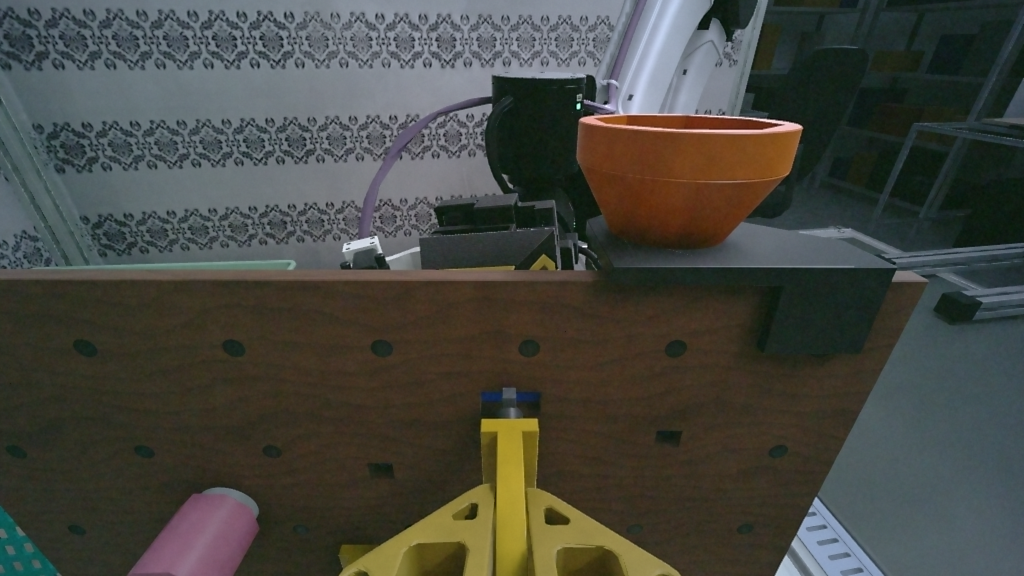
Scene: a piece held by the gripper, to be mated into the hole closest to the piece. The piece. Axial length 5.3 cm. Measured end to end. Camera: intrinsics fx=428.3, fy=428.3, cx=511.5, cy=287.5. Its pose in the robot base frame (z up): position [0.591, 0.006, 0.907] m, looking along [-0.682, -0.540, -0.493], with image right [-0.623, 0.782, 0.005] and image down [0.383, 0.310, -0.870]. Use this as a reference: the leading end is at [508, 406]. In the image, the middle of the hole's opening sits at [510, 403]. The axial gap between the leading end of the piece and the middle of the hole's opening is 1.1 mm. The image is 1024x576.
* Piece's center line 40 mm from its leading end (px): [510, 550]
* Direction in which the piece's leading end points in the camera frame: [-0.02, -0.52, 0.85]
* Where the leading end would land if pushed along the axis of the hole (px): [508, 404]
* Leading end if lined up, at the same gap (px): [510, 406]

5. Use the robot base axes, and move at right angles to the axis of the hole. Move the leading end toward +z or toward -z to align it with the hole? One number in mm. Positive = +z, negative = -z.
+0.1

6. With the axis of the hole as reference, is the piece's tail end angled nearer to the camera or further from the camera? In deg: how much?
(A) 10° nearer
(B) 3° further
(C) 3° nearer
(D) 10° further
B

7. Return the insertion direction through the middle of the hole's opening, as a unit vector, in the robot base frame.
[-0.78, -0.63, -0.02]

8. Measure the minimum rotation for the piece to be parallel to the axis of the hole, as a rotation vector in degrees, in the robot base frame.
[2, -3, -1]

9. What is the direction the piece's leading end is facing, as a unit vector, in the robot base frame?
[-0.77, -0.64, 0.04]
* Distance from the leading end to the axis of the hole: 0.5 mm
